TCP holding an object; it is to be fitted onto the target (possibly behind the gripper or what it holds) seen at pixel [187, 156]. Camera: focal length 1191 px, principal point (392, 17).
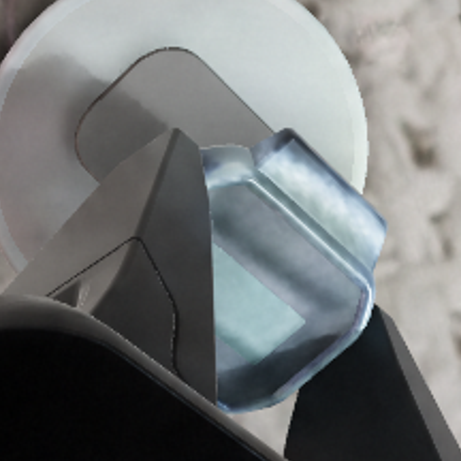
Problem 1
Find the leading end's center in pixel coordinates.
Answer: (226, 266)
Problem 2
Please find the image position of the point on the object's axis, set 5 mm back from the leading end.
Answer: (232, 289)
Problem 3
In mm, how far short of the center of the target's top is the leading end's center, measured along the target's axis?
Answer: Can't tell exactly when looking along the axis: about 10 to 28 mm. A look from the side would help.
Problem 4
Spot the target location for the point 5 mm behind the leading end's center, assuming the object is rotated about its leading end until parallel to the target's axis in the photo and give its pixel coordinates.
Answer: (231, 275)
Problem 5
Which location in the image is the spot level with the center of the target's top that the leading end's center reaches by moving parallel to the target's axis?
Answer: (209, 234)
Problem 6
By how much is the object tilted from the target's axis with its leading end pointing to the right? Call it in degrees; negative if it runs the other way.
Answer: -2
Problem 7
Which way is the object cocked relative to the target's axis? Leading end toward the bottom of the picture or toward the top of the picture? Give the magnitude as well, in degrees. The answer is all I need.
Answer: 22° up
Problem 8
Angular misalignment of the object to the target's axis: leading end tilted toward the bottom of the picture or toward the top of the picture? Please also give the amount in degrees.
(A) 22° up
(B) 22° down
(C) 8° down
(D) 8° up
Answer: A
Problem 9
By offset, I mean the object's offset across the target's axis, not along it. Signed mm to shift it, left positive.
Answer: 3 mm
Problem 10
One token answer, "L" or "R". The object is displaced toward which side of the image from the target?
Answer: R
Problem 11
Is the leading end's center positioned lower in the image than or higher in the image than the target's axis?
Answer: Lower
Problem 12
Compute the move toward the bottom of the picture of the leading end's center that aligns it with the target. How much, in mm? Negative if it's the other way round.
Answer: -12
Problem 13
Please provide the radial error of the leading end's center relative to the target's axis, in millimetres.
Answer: 12
